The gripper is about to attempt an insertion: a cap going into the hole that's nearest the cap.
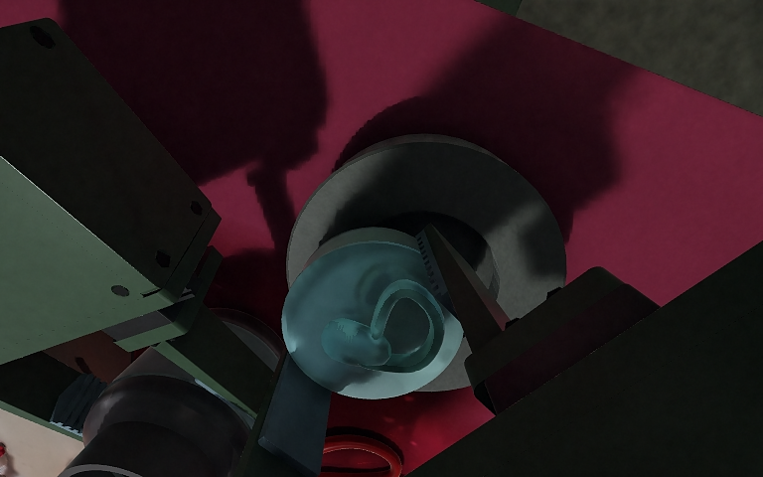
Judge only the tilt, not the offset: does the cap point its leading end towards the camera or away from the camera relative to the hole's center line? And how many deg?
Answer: away, 1°
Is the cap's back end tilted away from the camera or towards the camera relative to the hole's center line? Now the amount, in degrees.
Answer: towards, 1°
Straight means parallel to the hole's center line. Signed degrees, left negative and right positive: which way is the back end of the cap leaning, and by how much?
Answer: +7°
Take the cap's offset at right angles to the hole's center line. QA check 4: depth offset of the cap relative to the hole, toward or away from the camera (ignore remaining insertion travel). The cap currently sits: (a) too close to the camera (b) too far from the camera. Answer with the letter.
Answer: b
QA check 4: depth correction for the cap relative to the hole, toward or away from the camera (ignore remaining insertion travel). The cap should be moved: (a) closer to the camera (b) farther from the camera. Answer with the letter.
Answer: a
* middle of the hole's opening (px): [420, 284]
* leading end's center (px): [373, 297]
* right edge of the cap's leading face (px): [447, 302]
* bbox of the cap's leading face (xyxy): [297, 226, 448, 359]
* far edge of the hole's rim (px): [411, 346]
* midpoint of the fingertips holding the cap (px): [373, 309]
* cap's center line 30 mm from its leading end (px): [373, 341]
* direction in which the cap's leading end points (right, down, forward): [-0.02, -0.35, 0.94]
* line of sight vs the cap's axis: 30°
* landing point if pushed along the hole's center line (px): [375, 289]
